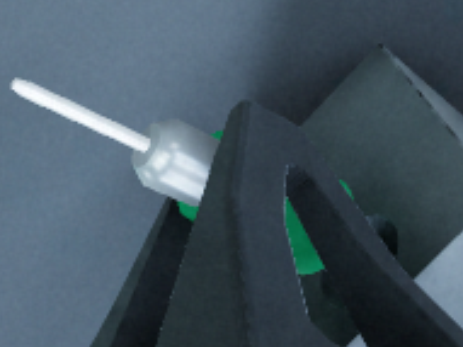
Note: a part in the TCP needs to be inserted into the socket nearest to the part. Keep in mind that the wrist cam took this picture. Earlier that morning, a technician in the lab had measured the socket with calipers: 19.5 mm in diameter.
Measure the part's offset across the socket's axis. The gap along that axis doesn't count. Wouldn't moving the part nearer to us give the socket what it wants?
Yes
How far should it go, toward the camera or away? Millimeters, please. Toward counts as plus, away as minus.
+2.3 mm
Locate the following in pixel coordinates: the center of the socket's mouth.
[358, 260]
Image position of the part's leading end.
[323, 228]
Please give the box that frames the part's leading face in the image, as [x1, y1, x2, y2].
[289, 180, 358, 277]
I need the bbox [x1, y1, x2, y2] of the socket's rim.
[320, 214, 398, 308]
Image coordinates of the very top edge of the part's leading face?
[347, 183]
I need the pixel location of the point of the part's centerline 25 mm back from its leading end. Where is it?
[215, 177]
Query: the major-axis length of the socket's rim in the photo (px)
104
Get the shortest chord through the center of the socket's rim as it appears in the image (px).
63
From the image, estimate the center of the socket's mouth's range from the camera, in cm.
17.4 cm
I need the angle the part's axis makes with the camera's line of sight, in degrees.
54
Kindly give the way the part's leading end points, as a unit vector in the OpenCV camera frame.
[0.71, 0.41, 0.58]
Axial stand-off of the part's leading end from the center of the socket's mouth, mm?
9.4 mm
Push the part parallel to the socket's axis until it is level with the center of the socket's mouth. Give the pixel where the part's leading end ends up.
[356, 250]
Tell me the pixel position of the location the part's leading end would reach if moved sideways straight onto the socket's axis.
[324, 238]
